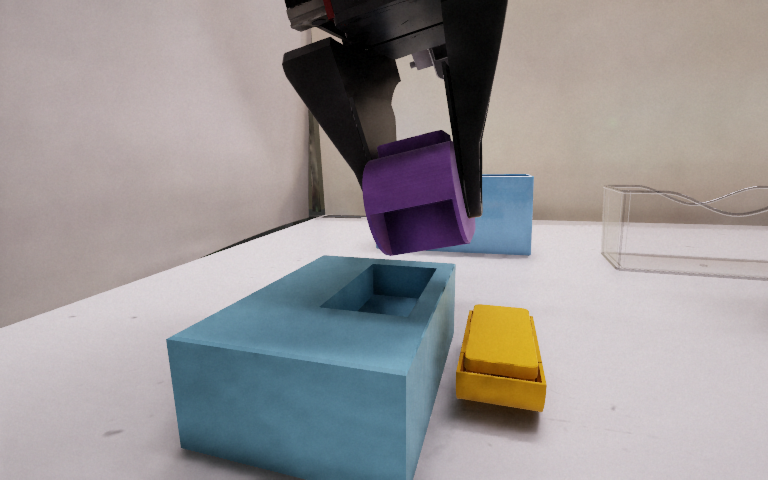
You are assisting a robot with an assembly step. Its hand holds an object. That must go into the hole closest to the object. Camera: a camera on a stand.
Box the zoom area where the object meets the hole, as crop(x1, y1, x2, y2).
crop(300, 30, 740, 470)
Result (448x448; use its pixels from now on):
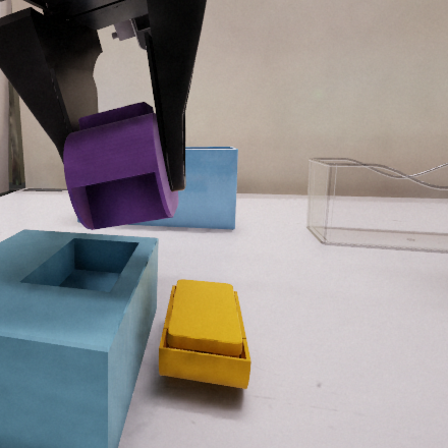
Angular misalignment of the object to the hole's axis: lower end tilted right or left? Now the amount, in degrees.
12° right
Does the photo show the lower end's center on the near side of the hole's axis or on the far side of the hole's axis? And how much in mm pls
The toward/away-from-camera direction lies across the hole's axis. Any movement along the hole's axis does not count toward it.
10.3 mm to the near side
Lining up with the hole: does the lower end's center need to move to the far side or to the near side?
Far side
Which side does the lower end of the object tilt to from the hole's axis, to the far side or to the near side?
Near side
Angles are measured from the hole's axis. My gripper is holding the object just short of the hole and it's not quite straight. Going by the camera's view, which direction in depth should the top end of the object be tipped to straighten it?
Toward the camera
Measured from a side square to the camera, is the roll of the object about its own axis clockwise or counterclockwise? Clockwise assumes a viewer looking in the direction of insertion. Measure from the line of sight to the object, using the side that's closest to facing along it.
Clockwise
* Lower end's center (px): [137, 216]
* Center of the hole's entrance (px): [88, 259]
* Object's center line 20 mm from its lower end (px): [128, 168]
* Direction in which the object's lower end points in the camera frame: [0.21, 0.97, 0.12]
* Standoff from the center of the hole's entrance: 22.2 mm
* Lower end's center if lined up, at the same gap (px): [87, 211]
